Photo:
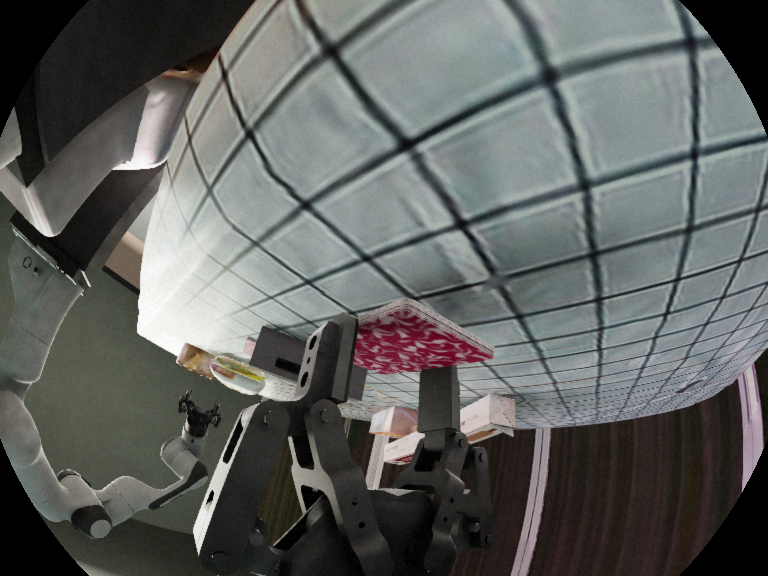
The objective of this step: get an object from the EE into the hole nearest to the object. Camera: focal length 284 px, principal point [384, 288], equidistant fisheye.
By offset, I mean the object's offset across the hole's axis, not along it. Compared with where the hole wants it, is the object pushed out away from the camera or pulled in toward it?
Pushed out
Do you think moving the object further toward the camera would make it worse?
No
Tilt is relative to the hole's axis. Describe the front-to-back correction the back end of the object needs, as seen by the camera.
Leaning toward the camera
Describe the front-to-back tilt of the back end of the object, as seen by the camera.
Leaning away from the camera
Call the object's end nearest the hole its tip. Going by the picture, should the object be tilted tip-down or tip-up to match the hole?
tip-down
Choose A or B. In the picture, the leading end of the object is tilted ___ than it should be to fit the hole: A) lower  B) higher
B
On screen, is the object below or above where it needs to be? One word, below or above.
below
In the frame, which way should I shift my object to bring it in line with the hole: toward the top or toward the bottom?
top
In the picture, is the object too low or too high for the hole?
It's too low in the picture.
